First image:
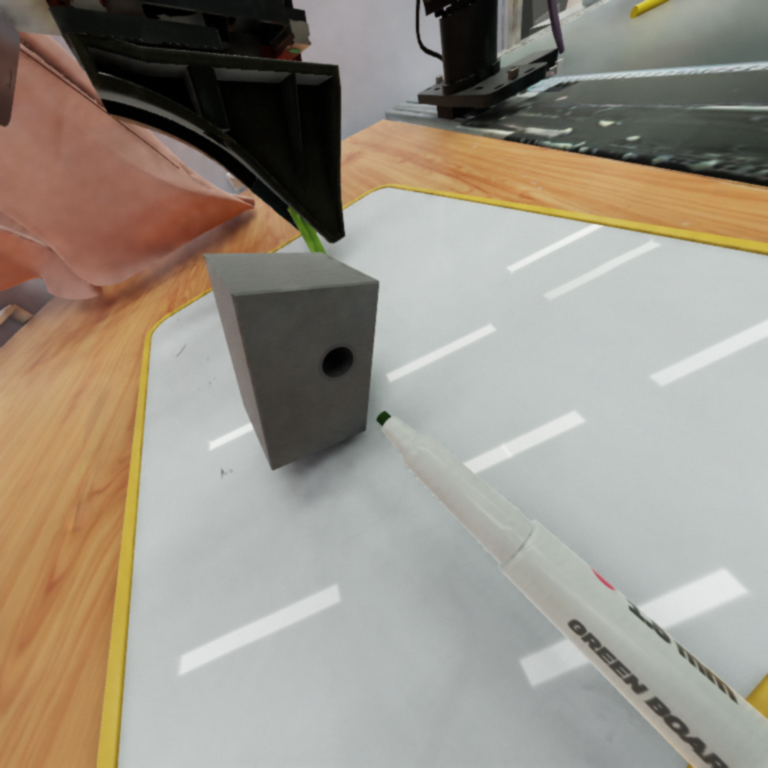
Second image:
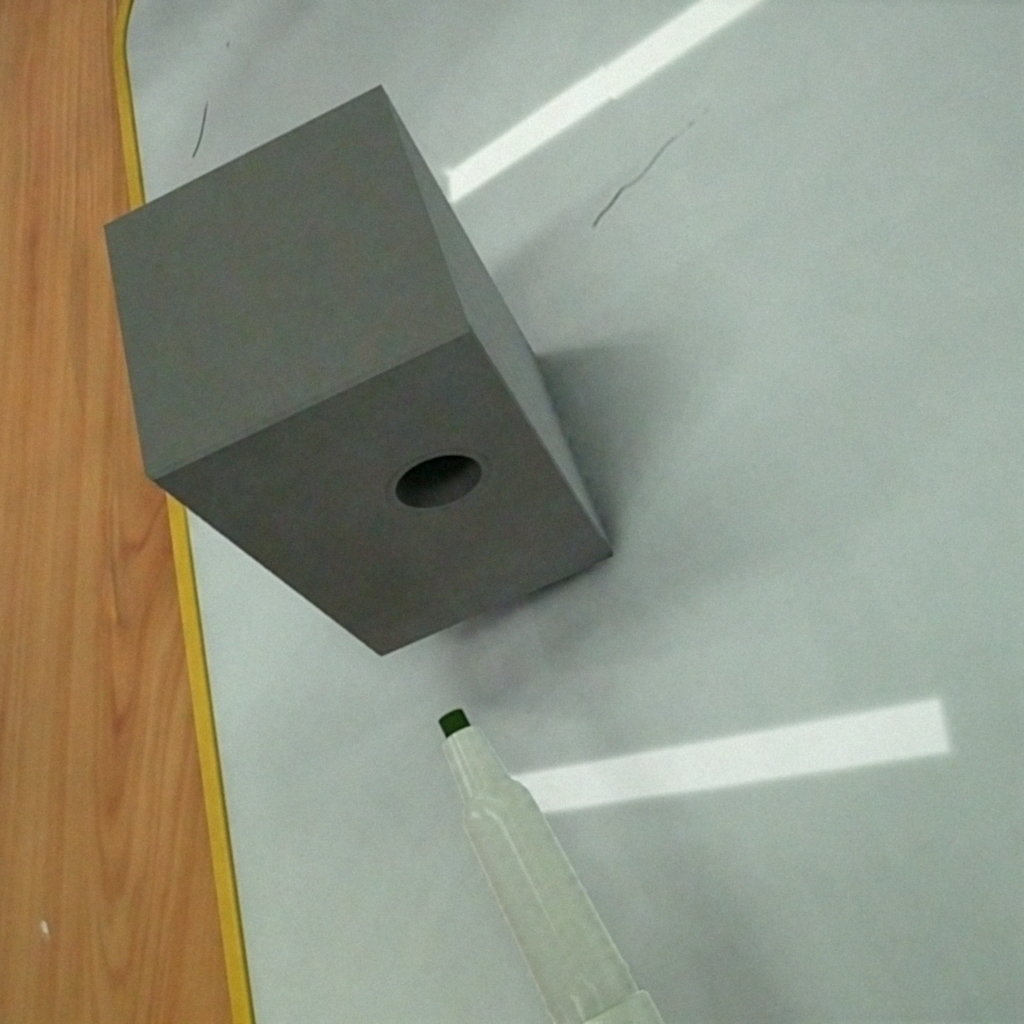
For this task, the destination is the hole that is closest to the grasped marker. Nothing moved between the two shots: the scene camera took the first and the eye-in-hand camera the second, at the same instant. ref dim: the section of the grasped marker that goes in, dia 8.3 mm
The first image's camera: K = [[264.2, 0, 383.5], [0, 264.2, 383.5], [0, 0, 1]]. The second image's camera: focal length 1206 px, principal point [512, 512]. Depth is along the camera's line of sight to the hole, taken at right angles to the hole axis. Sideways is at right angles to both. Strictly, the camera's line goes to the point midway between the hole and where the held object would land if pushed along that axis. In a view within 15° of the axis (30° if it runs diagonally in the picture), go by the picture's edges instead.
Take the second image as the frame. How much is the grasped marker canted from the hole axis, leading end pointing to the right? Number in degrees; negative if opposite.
-9.9

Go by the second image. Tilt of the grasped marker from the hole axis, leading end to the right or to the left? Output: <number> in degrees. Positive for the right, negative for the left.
-9.9

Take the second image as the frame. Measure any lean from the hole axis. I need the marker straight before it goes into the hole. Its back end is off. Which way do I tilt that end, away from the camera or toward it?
Toward the camera.

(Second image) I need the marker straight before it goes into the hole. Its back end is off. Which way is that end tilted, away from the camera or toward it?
Away from the camera.

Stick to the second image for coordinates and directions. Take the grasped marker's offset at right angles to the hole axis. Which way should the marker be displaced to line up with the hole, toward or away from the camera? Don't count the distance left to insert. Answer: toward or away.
away

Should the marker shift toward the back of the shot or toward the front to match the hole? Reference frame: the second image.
Toward the back

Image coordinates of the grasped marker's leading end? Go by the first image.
[381, 416]

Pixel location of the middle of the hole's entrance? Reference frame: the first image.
[338, 362]

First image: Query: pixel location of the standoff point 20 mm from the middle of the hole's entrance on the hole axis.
[374, 398]

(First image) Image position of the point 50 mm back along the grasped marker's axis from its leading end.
[636, 655]

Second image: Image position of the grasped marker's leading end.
[450, 715]

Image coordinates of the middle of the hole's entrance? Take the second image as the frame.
[438, 482]

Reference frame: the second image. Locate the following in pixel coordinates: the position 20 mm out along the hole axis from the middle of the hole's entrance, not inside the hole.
[484, 625]

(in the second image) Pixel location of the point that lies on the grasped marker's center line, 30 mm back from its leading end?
[587, 988]

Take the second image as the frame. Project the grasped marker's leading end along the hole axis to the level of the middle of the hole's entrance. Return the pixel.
[383, 484]

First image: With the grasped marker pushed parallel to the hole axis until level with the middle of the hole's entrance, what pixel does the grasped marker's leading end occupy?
[321, 353]
